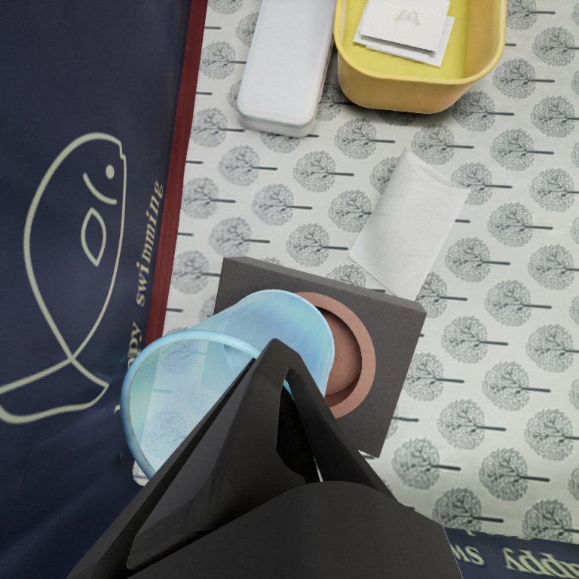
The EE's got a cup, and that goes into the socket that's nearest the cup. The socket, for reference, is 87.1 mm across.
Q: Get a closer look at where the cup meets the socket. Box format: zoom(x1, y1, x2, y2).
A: zoom(210, 210, 450, 450)
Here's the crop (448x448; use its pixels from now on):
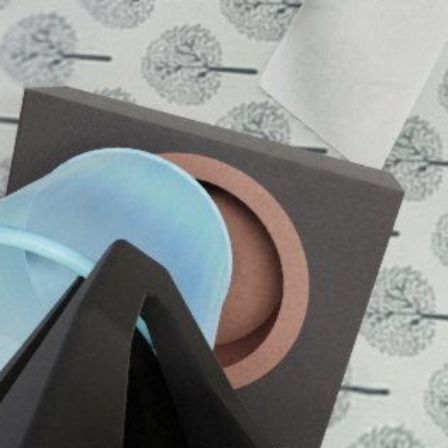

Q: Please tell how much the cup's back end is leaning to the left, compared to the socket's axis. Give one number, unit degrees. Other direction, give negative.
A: -3.4

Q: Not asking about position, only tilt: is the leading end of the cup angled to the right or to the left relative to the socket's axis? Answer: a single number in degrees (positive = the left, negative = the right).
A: 3.4

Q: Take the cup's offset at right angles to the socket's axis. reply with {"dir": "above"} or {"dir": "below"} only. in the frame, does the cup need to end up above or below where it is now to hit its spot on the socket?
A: {"dir": "below"}

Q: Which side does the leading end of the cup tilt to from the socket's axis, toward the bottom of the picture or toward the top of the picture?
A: up
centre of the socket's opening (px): [179, 276]
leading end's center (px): [123, 253]
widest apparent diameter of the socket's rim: 207 px
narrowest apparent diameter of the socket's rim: 186 px
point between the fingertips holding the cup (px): [127, 265]
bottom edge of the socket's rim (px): [178, 371]
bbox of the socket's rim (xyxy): [86, 176, 283, 372]
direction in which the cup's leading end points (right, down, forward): [0.24, -0.20, 0.95]
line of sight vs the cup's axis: 27.9°
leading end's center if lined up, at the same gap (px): [163, 298]
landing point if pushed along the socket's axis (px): [142, 236]
